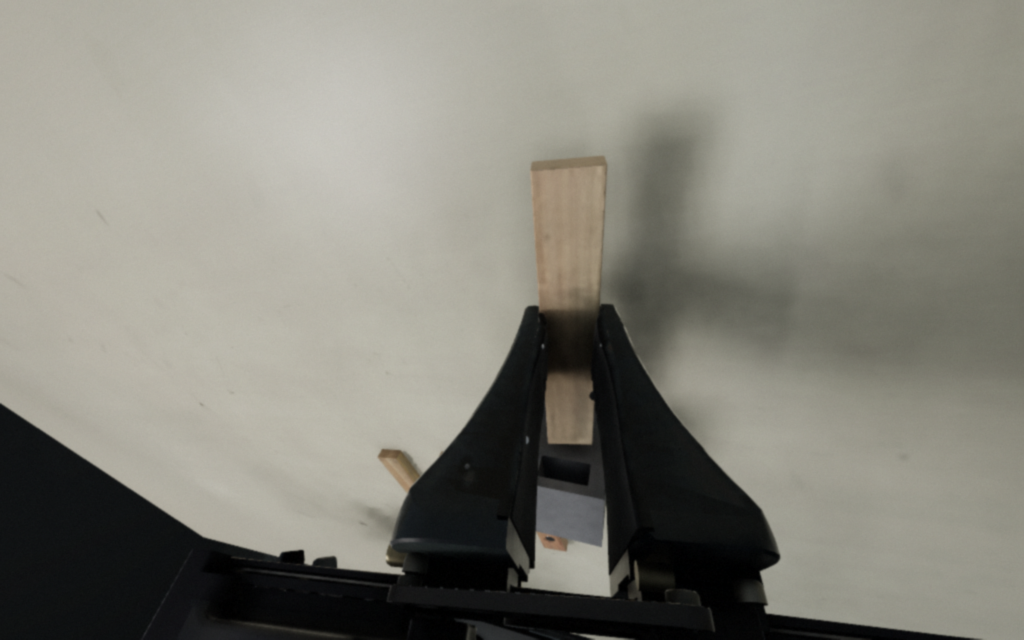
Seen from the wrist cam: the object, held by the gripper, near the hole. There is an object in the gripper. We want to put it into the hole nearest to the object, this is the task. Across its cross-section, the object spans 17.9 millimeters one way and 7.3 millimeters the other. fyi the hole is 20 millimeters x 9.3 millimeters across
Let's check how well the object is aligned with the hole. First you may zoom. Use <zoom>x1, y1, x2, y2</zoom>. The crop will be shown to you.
<zoom>500, 310, 720, 530</zoom>
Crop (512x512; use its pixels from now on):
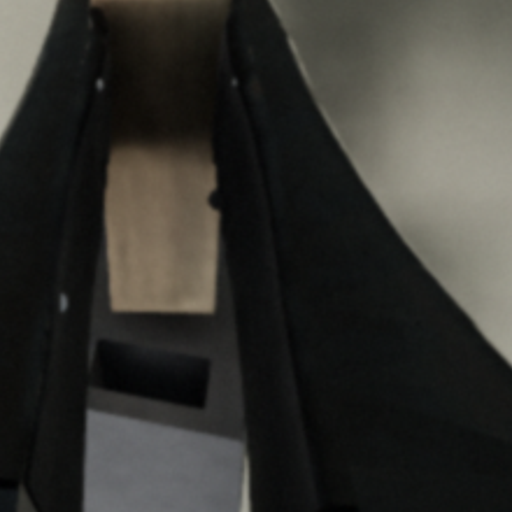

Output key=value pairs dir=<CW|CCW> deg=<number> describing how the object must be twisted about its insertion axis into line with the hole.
dir=CW deg=11

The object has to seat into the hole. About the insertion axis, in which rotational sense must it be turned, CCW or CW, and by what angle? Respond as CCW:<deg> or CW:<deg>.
CW:11

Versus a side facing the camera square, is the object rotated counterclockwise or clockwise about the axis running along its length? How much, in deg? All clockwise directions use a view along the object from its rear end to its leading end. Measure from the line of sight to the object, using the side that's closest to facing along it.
1° counterclockwise

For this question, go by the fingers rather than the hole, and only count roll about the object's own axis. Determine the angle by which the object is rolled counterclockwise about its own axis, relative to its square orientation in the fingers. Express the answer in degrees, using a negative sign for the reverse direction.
1

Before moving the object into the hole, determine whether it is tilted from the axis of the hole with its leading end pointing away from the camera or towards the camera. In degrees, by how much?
0°

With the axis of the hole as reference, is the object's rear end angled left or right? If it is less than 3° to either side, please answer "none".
none

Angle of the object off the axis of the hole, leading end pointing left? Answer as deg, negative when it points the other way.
1

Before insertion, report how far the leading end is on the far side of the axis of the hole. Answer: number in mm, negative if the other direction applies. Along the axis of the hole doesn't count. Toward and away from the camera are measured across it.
12.0
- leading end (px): x=162, y=295
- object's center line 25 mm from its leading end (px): x=161, y=201
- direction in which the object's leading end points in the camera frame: [0.10, 0.79, 0.60]
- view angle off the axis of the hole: 31°
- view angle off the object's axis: 35°
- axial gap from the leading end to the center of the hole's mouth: 4.8 mm
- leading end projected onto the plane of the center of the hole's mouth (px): x=163, y=311
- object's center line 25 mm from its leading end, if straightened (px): x=158, y=201
